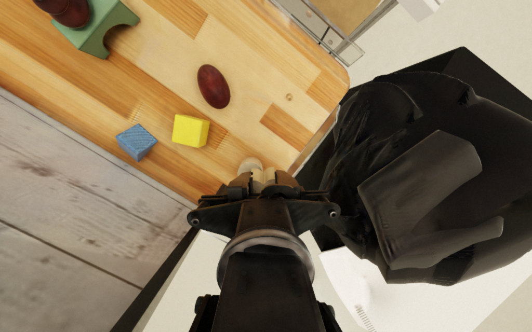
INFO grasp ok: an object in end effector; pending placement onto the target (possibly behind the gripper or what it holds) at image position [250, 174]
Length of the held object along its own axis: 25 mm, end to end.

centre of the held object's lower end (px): (263, 177)
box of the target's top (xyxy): [237, 162, 262, 186]
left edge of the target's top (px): (237, 173)
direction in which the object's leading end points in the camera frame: [-0.03, -0.42, 0.91]
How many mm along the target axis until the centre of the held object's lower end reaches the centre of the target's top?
Hard to tell from this far: probably 1 to 22 mm. A closer look would help.
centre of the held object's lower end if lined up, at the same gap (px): (249, 177)
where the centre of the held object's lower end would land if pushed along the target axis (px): (263, 174)
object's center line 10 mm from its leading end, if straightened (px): (263, 180)
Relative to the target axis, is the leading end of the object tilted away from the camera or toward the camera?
toward
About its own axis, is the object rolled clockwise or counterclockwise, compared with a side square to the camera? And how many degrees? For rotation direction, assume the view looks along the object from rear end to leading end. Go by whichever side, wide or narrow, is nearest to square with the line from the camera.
2.3° counterclockwise
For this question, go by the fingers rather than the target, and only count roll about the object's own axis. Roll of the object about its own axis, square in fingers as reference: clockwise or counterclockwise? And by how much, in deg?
2.0° counterclockwise
